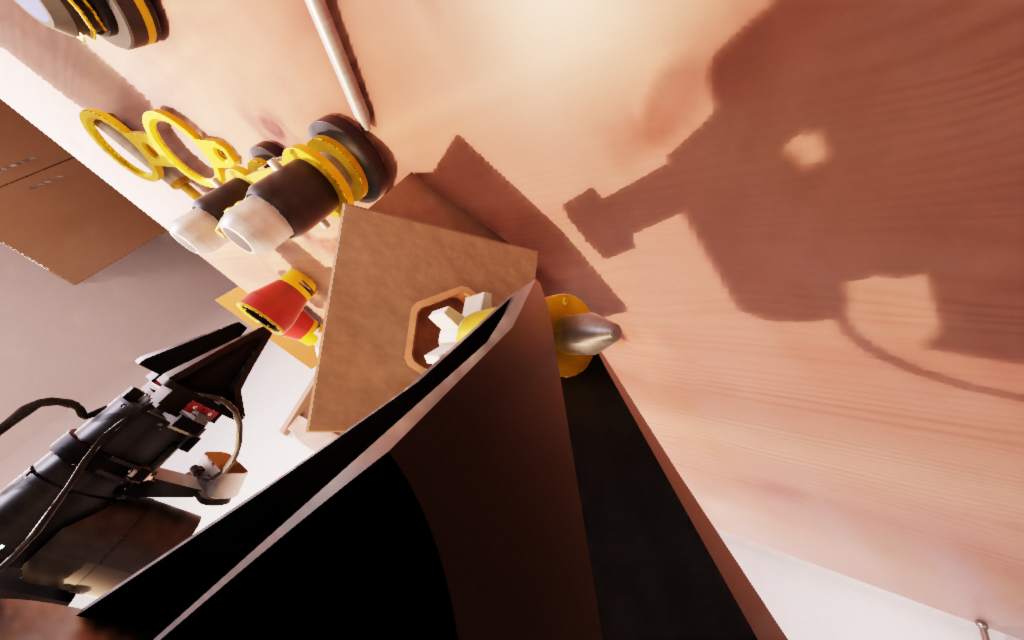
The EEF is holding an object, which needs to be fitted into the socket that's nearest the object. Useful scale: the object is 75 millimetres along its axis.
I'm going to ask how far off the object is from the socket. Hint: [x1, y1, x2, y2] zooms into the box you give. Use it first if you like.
[350, 180, 670, 500]
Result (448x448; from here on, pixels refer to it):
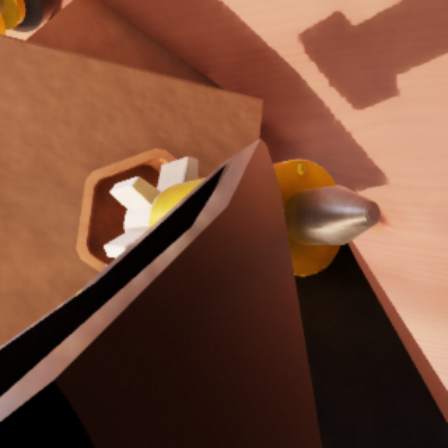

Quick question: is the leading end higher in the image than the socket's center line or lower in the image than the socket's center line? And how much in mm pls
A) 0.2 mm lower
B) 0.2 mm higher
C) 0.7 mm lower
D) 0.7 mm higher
C

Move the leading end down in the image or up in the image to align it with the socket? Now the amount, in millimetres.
Up, 0.7 mm

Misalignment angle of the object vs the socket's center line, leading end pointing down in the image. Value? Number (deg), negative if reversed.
2

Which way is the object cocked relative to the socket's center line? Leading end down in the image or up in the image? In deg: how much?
Down, 2 degrees

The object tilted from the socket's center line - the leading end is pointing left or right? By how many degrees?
Left, 8 degrees

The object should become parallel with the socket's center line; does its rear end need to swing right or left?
Left

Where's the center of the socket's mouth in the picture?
[151, 222]

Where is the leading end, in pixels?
[159, 225]

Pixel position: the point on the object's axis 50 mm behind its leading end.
[264, 219]

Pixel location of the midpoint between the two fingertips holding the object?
[285, 183]

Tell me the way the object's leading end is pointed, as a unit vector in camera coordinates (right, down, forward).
[-0.52, 0.08, 0.85]

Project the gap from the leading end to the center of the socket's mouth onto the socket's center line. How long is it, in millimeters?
Can't tell exactly when looking along the axis: about 6 to 21 mm. A look from the side would settle it.

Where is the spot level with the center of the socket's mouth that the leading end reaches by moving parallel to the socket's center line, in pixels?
[150, 224]
